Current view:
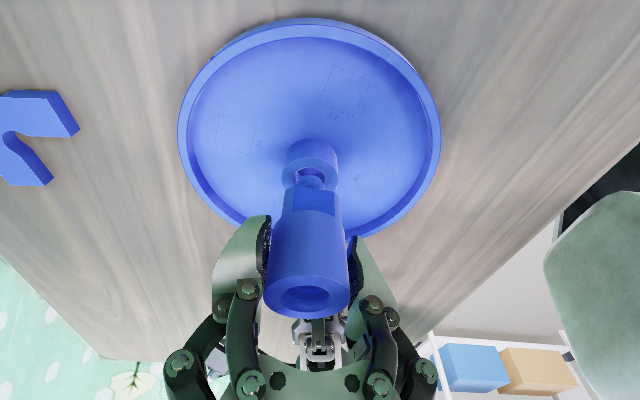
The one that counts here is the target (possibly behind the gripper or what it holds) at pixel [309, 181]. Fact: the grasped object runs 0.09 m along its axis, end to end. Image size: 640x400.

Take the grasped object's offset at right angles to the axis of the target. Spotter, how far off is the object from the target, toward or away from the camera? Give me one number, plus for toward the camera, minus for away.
+5.5 mm
